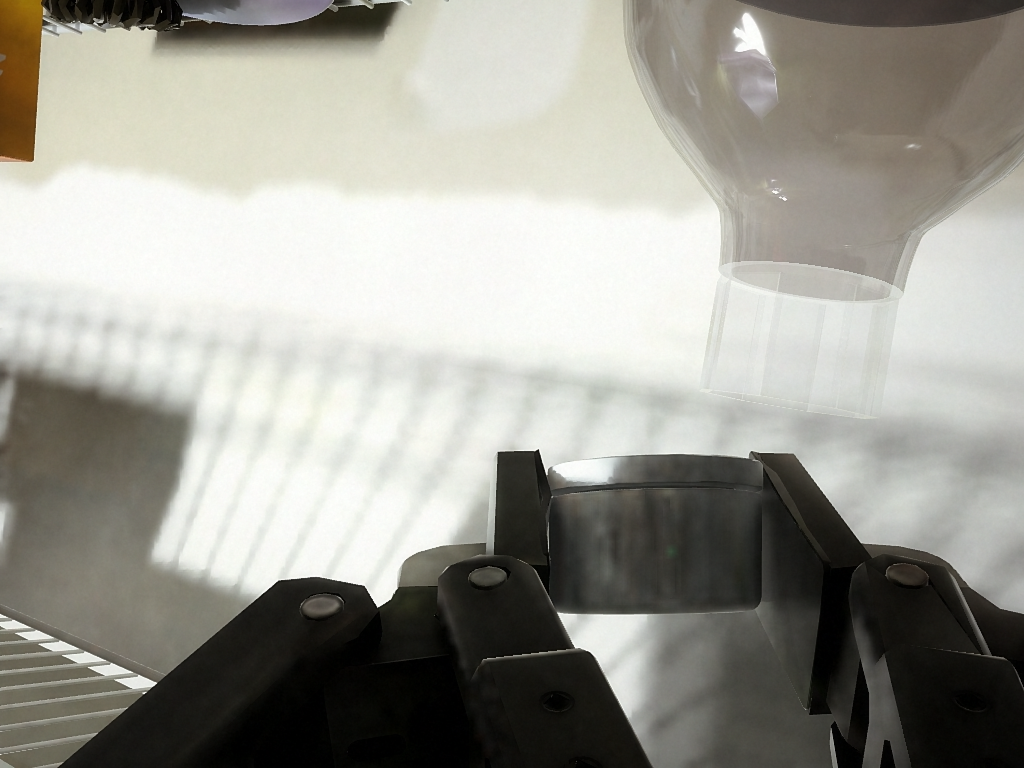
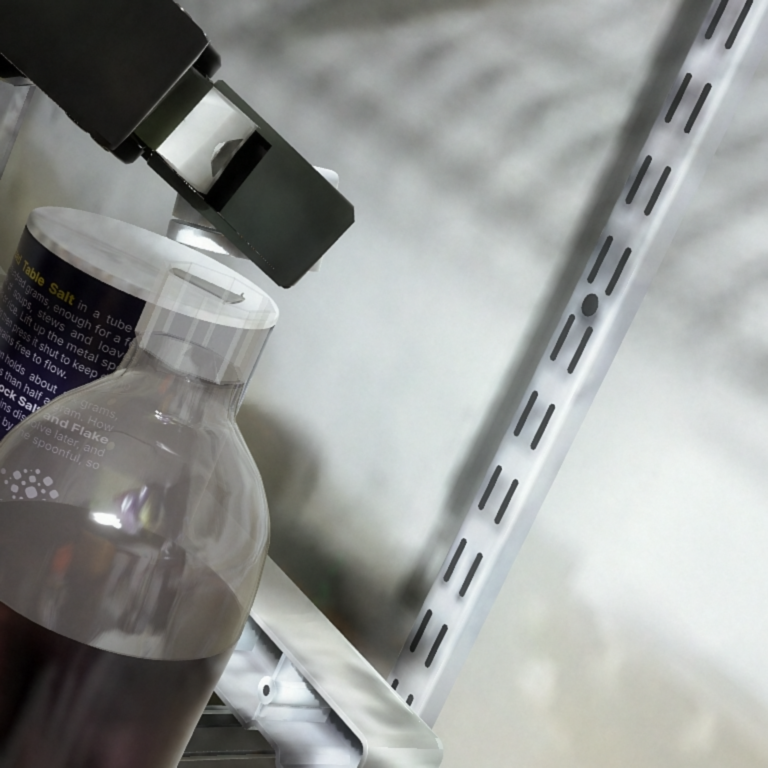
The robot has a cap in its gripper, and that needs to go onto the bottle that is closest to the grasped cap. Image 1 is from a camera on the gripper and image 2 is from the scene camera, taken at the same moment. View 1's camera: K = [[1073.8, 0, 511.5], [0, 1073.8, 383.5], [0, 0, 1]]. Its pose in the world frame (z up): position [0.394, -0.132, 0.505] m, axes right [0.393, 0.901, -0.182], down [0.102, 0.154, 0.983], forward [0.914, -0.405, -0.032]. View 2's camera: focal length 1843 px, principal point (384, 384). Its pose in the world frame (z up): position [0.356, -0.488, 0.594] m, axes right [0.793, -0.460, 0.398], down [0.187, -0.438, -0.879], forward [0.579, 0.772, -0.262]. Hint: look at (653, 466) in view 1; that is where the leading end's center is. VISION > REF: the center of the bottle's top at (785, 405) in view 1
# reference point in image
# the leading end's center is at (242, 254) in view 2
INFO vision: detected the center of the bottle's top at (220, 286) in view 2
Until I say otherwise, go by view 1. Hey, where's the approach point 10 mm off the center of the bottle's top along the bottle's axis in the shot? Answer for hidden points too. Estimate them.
(773, 472)
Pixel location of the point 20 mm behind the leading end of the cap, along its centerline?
(658, 607)
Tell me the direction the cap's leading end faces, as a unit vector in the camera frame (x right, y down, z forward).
[-0.01, -0.98, 0.19]
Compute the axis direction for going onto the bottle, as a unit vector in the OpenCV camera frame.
[0.18, -0.98, 0.03]
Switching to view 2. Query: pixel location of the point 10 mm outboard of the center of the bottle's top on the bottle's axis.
(237, 243)
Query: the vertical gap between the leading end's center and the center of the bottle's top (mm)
12.3 mm
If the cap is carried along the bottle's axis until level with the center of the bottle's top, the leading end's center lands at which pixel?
(220, 308)
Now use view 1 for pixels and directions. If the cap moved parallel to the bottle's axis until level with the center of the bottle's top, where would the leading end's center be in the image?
(668, 383)
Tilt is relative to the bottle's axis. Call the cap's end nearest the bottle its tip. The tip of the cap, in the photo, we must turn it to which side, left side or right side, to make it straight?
right
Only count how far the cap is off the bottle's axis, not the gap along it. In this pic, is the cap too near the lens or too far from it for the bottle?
Too near
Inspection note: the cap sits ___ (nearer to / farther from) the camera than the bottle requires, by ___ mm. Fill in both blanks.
Nearer to, 3.7 mm
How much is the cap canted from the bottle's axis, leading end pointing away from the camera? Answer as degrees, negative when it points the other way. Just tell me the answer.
7
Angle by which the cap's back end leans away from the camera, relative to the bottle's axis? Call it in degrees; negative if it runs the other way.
-7
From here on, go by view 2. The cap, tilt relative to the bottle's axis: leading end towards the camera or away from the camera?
towards
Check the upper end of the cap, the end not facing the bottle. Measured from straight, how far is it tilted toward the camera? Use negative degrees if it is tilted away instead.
-10°
